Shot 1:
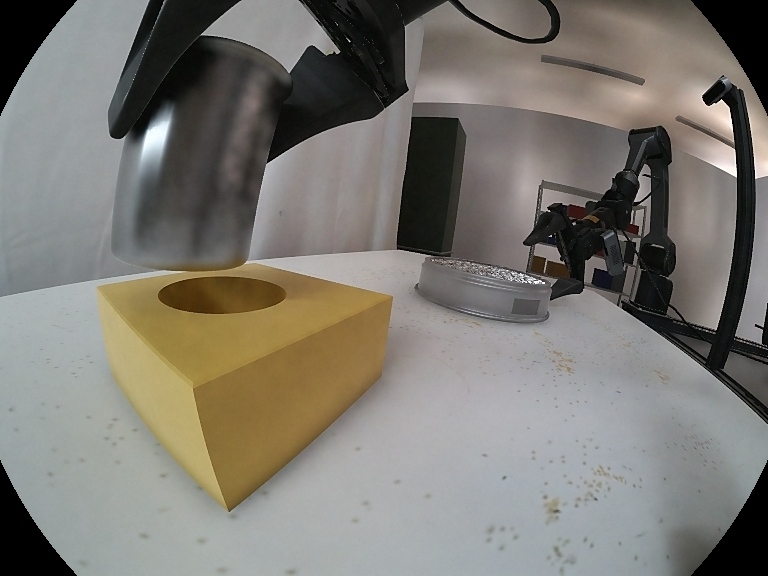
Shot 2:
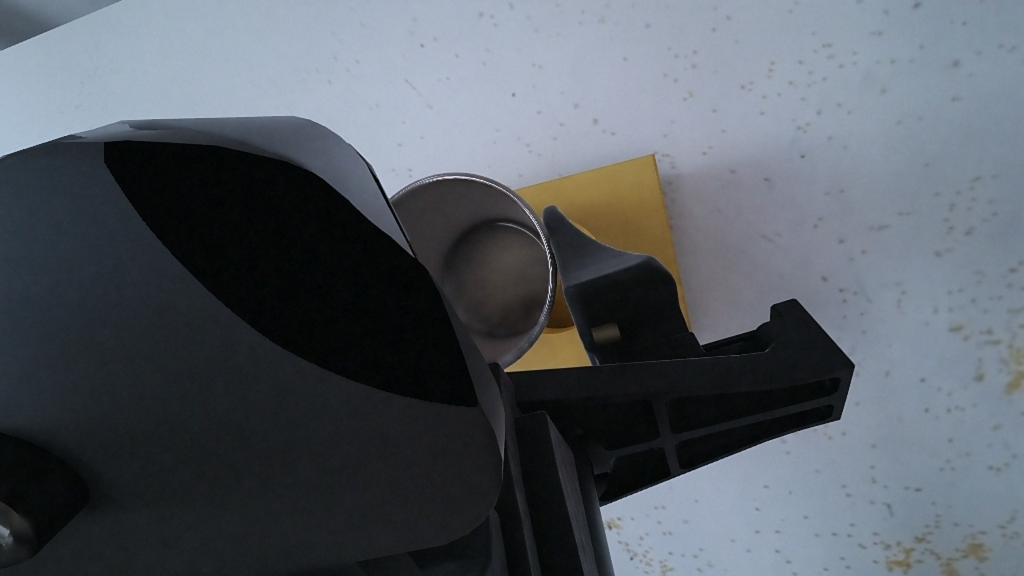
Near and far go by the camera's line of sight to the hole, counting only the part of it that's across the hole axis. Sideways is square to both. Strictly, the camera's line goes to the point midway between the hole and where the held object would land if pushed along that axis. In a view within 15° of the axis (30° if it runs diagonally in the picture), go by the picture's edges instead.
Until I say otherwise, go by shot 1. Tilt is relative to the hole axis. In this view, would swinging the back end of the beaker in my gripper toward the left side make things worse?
No
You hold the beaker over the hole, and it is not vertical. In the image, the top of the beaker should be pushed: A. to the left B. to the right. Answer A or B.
A
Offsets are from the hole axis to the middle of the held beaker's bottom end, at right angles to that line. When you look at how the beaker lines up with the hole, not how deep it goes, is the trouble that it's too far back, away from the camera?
No
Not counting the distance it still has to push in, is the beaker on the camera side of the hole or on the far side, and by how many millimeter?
On the camera side, 9 mm.
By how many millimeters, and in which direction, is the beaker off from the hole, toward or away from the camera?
9 mm toward the camera
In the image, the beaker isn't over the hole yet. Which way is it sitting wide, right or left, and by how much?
Left, 20 mm
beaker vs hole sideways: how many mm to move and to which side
20 mm, right
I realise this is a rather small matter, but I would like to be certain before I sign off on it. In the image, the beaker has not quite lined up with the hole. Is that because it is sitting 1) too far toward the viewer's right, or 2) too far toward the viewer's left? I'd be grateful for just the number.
2
